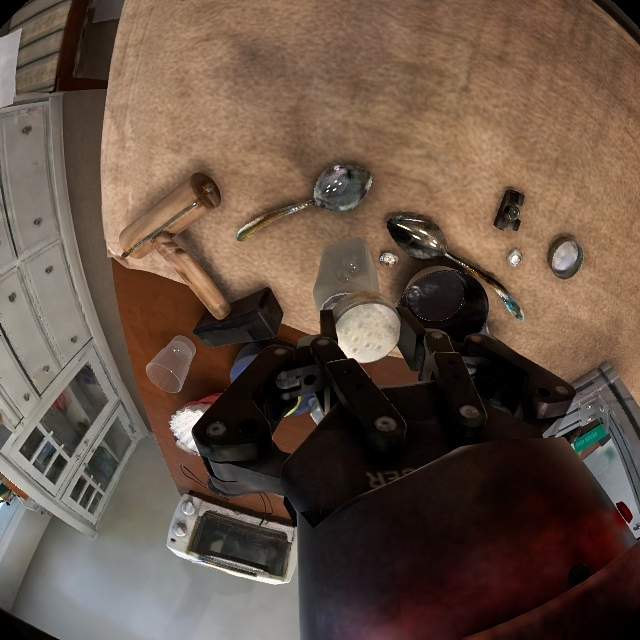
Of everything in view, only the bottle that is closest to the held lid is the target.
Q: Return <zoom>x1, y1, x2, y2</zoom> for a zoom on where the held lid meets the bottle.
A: <zoom>270, 220, 440, 390</zoom>
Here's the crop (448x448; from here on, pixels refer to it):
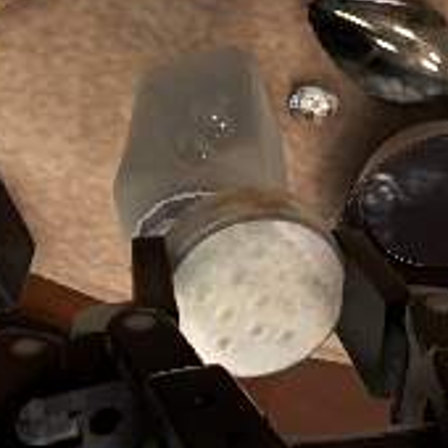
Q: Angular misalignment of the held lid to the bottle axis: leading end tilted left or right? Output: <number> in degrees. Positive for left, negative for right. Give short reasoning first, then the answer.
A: Leading end at [244, 264]
10 mm back along its center line: [252, 288]
If it were straight, that would be at [244, 291]
The difference has a component of 8.4 px right
At about 4.66 px/mm, that's 8.4 / 4.66 = 1.8 mm
Its back end leans asin(1.8 / 10) = 10° that way, so its leading end points left
=> +10
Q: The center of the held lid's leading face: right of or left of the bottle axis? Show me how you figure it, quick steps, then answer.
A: Leading end at [244, 264], bottle at [200, 274]
Gap along the axis ≈ 14.6 mm
Pushed straight on, it lands at [244, 230]
Its miss has a component of 41.7 px right
Scale that way ≈ 4.08 px/mm
Offset = 41.7 / 4.08 = 10.2 mm
=> Right
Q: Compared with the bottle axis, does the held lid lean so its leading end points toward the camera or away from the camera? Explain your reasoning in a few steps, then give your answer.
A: Leading end at [244, 264]
10 mm back along its center line: [252, 288]
If it were straight, that would be at [244, 291]
The difference has a component of 2.8 px toward the camera
At about 3.77 px/mm, that's 2.8 / 3.77 = 0.7 mm
Its back end leans asin(0.7 / 10) = 4° that way, so its leading end points away from the camera
=> Away
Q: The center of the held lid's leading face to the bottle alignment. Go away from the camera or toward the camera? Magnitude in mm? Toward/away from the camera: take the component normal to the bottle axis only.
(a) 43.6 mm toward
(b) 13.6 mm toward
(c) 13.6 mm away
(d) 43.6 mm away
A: c
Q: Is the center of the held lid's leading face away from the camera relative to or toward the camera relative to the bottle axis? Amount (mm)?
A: Toward, 13.6 mm
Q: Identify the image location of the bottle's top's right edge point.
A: [270, 277]
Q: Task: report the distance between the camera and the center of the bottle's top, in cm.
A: 19.6 cm
